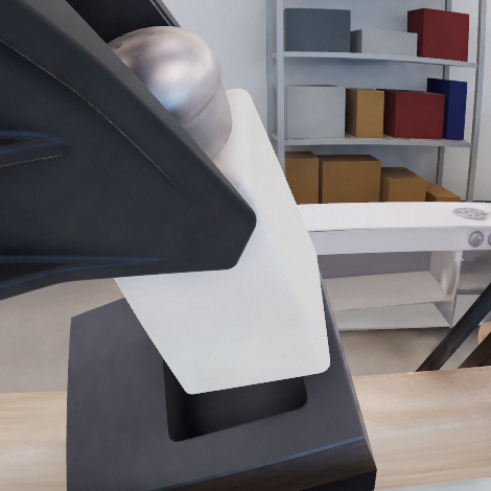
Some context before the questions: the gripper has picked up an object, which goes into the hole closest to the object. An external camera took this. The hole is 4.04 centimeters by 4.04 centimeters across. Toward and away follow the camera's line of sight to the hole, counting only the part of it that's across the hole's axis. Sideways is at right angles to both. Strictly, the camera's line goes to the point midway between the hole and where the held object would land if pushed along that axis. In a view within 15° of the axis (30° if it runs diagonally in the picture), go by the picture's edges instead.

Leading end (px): [252, 320]
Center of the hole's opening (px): [227, 361]
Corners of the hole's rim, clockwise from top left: [160, 325], [281, 285], [309, 405], [169, 444]
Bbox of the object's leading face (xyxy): [184, 250, 332, 396]
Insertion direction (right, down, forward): [0.25, 0.49, 0.84]
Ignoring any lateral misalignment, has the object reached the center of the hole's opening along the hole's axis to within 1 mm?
No
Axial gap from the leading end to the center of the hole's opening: 0.0186 m
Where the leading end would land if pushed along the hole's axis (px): [273, 354]
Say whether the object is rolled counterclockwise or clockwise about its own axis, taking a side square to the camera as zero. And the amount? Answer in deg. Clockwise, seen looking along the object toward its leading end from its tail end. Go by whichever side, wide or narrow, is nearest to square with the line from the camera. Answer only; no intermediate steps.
Clockwise, 22 deg
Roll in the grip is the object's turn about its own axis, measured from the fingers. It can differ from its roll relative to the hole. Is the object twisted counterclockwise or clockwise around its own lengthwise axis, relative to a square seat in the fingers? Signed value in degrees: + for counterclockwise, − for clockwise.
-7
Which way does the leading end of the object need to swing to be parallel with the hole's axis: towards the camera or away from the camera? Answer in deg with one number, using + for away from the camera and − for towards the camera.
-3
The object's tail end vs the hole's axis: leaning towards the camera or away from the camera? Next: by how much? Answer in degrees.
Towards, 3 deg
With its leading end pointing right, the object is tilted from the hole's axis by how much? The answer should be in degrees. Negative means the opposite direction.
-2
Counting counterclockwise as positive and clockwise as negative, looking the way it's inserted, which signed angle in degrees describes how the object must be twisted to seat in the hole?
7°
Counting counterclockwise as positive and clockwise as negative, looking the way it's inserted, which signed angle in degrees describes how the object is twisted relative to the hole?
-7°
